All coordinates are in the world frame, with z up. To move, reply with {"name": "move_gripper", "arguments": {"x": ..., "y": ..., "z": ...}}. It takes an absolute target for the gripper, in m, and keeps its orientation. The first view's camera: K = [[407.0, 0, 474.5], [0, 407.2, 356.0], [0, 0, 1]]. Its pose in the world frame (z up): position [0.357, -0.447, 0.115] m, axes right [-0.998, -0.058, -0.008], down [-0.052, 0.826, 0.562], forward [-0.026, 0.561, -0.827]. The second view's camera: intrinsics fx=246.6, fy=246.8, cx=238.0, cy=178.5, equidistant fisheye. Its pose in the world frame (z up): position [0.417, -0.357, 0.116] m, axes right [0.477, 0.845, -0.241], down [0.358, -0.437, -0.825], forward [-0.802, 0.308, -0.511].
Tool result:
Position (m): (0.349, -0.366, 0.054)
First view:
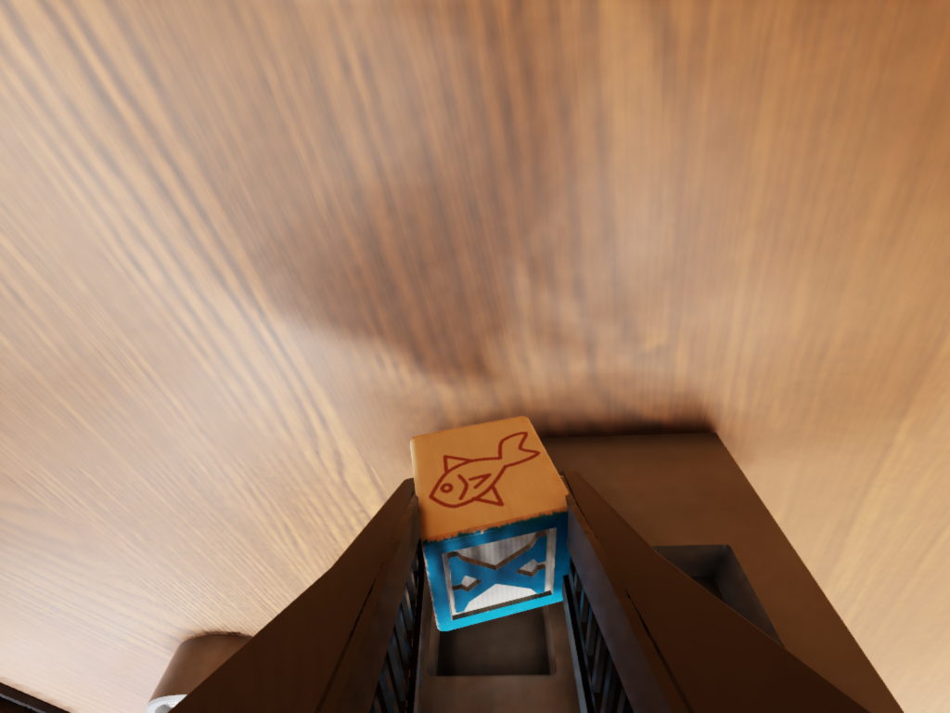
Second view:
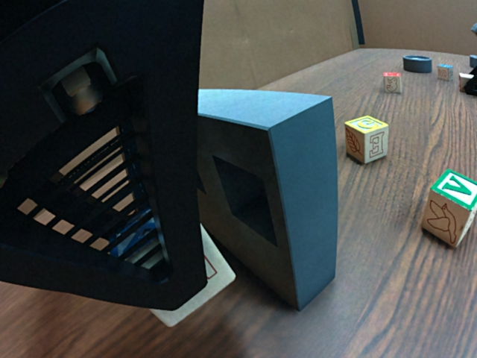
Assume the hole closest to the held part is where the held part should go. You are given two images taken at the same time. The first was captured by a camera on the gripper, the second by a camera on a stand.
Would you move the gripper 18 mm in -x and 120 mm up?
{"name": "move_gripper", "arguments": {"x": 0.331, "y": -0.366, "z": 0.174}}

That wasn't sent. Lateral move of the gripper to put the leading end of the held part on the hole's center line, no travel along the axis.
{"name": "move_gripper", "arguments": {"x": 0.350, "y": -0.366, "z": 0.056}}
